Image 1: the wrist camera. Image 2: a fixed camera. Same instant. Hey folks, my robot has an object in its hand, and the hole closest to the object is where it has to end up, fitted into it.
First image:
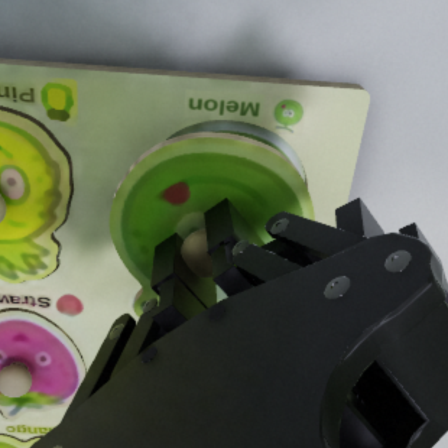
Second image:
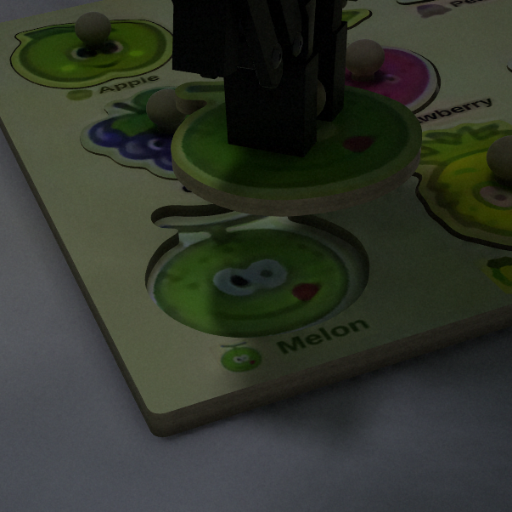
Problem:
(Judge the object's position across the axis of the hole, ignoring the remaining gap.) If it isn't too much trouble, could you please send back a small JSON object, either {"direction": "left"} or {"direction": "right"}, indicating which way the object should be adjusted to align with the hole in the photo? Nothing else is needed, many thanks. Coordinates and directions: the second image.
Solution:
{"direction": "left"}
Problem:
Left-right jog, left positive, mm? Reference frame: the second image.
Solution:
8.9 mm
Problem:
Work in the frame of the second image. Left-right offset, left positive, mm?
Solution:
-8.9 mm
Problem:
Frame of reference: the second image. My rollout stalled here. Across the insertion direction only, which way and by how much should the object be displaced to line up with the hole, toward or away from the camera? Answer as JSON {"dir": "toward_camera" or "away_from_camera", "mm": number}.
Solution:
{"dir": "away_from_camera", "mm": 5.2}
